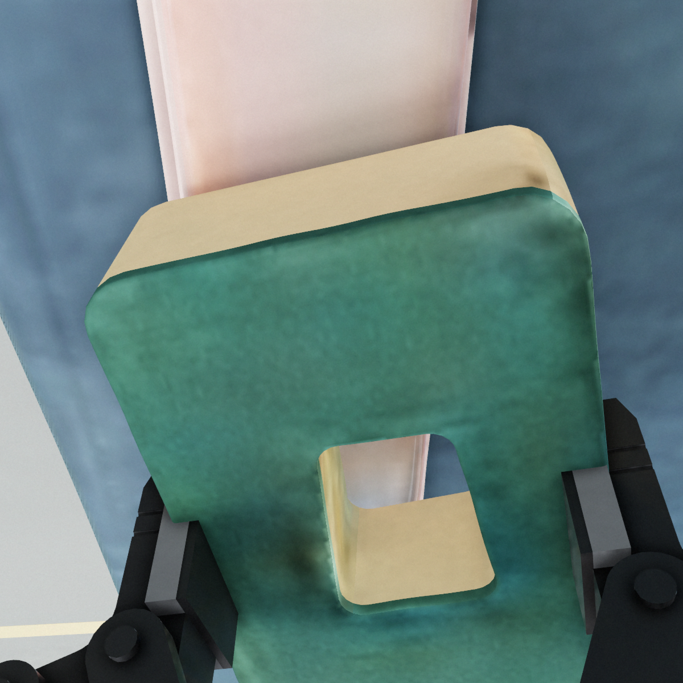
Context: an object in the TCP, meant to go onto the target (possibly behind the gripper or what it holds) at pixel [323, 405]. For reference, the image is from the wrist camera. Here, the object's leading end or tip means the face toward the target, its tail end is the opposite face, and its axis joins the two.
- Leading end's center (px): (388, 432)
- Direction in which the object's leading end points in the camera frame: [0.07, -0.55, 0.84]
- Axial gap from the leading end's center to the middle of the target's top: 13 mm
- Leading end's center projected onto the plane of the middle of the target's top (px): (381, 385)
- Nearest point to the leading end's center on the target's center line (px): (327, 452)
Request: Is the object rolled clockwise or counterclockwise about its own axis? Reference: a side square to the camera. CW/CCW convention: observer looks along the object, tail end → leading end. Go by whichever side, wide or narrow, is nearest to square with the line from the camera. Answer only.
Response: Counterclockwise
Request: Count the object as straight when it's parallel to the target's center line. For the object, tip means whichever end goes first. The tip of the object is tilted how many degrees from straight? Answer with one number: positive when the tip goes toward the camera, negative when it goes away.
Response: -10°
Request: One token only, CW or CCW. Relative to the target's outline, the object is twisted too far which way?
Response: CCW
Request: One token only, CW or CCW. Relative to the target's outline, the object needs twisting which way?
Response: CW
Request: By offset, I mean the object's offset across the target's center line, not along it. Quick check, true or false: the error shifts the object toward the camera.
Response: True
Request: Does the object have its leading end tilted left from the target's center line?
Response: No
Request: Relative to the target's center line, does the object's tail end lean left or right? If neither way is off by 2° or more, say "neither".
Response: Left
